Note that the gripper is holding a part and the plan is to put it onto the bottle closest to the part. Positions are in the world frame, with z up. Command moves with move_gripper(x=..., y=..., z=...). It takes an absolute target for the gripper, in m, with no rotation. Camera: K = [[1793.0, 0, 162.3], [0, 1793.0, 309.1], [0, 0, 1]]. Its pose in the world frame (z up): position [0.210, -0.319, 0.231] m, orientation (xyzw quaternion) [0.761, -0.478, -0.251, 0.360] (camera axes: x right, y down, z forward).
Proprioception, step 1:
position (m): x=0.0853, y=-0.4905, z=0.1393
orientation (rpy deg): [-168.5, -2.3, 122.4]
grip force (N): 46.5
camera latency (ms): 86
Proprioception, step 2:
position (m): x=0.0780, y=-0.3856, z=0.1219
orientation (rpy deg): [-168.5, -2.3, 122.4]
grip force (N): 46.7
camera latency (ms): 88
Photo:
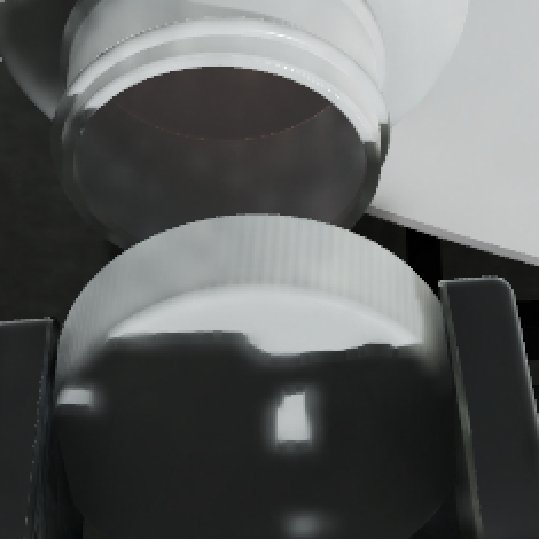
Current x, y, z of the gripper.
x=0.0780, y=-0.3856, z=0.1219
